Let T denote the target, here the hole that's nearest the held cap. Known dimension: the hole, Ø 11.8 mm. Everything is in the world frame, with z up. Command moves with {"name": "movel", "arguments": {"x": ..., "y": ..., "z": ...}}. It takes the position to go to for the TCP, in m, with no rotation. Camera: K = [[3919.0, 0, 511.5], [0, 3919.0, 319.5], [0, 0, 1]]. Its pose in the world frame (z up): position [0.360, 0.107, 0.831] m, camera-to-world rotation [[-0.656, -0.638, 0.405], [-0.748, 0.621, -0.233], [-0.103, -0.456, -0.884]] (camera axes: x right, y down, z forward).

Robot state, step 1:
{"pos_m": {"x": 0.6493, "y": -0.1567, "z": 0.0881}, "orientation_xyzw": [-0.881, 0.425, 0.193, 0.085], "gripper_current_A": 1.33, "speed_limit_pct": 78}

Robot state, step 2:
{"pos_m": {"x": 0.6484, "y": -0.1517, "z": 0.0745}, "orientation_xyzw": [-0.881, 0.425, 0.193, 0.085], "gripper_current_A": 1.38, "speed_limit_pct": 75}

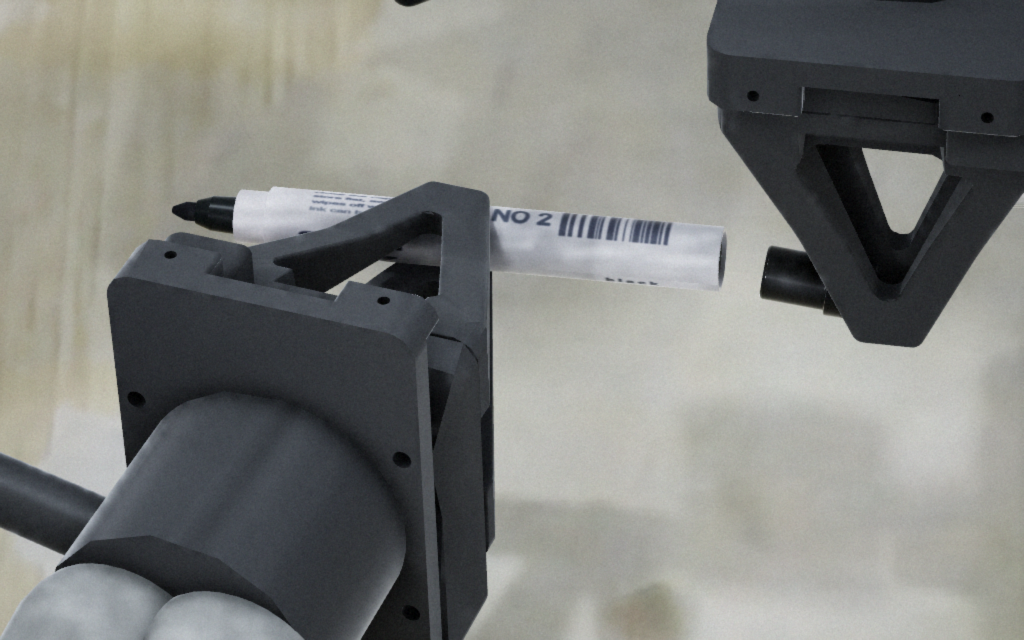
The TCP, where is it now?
{"x": 0.6484, "y": -0.1517, "z": 0.0745}

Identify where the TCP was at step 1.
{"x": 0.6493, "y": -0.1567, "z": 0.0881}

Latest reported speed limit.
75%
